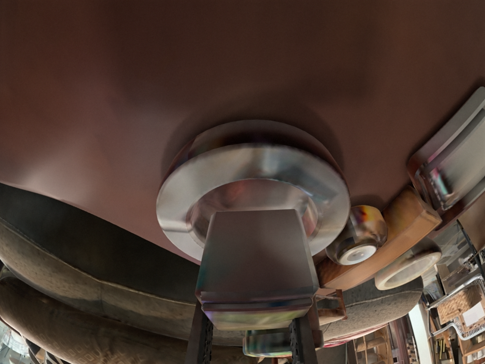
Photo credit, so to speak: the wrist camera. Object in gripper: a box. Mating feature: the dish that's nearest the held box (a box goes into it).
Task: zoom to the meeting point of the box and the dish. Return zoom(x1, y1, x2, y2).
zoom(150, 114, 400, 364)
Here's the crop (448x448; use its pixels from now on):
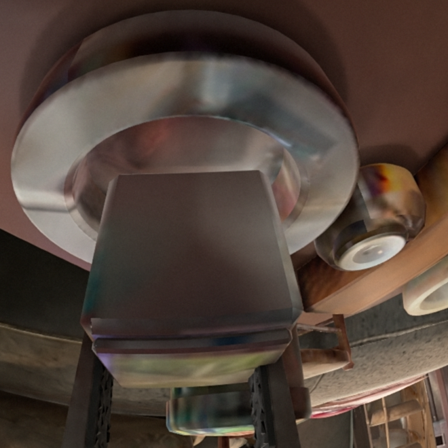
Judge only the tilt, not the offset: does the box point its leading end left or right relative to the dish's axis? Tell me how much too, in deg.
left, 1°
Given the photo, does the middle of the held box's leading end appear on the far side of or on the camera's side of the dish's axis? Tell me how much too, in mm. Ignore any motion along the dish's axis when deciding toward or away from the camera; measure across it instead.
camera's side, 8.1 mm
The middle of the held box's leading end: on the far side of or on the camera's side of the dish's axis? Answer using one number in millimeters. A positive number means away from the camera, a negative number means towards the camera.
-8.1
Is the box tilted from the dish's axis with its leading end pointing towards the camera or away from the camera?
away
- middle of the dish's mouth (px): (187,209)
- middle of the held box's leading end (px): (187,220)
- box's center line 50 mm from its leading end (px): (193,339)
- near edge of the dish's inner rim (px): (183,115)
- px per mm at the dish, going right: 2.3
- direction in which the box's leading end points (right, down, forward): [-0.01, -0.64, 0.77]
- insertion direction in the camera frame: [0.01, -0.66, 0.75]
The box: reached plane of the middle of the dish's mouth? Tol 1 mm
no
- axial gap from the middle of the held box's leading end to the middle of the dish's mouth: 11.6 mm
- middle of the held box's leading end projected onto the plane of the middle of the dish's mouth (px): (186,198)
